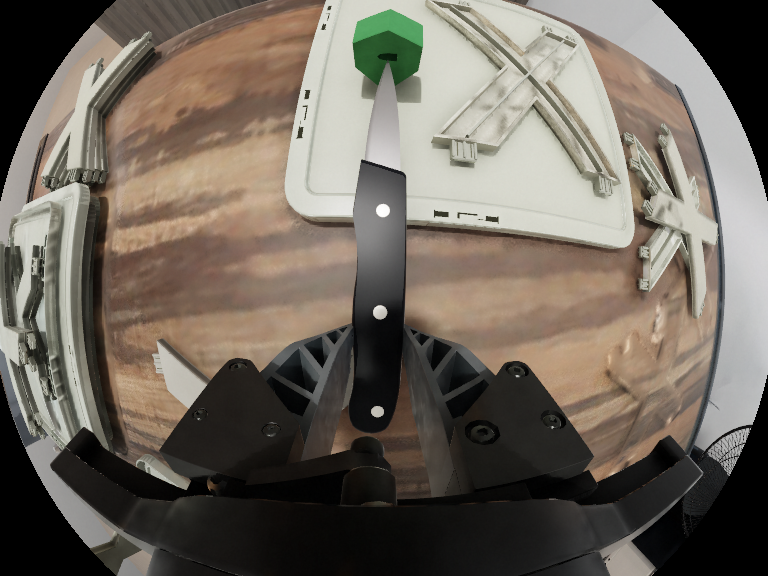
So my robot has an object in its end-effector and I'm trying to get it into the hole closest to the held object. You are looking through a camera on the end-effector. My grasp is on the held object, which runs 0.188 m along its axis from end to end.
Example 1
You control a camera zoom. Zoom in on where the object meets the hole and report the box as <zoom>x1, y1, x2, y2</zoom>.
<zoom>340, 20, 440, 120</zoom>
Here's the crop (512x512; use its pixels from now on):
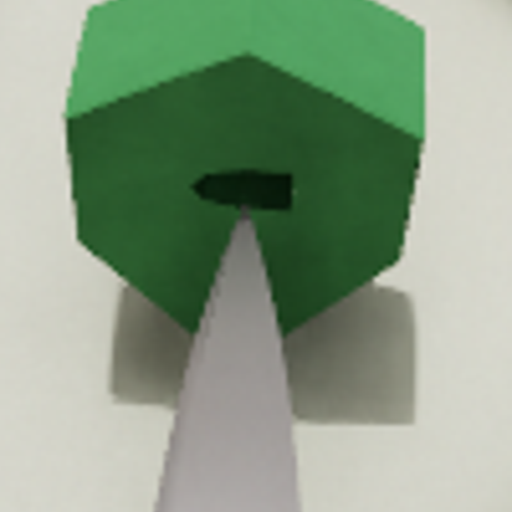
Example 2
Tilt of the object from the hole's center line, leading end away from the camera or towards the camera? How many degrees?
0°
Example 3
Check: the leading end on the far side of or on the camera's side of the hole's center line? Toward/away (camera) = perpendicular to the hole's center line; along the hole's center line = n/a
far side
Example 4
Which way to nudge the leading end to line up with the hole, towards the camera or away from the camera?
towards
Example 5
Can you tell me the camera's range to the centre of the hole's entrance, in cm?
16.2 cm
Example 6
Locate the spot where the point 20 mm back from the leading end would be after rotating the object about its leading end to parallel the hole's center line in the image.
(232, 336)
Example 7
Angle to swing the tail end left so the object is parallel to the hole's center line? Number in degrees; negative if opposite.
+1
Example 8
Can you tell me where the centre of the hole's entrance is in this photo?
(241, 189)
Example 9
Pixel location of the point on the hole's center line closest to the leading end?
(240, 192)
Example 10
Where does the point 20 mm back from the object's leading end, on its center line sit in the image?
(235, 336)
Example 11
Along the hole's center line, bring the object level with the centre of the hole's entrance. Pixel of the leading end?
(245, 204)
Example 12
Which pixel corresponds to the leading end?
(244, 207)
